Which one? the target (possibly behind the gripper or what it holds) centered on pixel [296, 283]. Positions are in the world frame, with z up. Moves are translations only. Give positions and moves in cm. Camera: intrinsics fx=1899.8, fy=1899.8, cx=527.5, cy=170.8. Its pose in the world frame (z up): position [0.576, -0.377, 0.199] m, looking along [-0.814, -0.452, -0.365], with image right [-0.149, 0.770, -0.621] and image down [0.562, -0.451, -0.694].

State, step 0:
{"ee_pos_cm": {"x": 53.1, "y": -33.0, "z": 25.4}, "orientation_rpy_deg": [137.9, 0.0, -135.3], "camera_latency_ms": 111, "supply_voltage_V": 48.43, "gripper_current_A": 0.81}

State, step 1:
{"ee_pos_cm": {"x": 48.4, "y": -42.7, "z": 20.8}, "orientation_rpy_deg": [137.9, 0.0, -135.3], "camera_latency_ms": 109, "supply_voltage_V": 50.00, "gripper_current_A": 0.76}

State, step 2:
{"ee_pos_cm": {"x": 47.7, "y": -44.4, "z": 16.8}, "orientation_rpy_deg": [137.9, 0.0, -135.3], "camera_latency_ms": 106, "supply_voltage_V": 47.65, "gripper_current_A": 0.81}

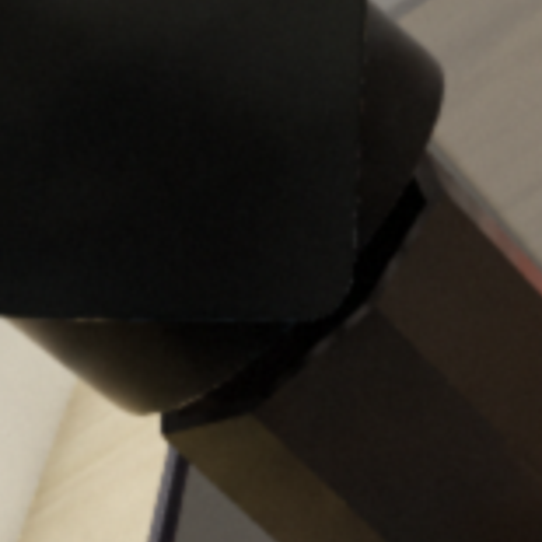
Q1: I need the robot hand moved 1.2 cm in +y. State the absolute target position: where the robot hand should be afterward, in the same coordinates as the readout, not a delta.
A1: {"x": 47.7, "y": -43.2, "z": 16.8}
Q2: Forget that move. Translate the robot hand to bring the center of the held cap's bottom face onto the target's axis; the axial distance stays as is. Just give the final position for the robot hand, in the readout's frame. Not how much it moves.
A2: {"x": 48.0, "y": -44.4, "z": 16.8}
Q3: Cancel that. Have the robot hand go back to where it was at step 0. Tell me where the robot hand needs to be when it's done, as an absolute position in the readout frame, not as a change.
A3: {"x": 53.1, "y": -33.0, "z": 25.4}
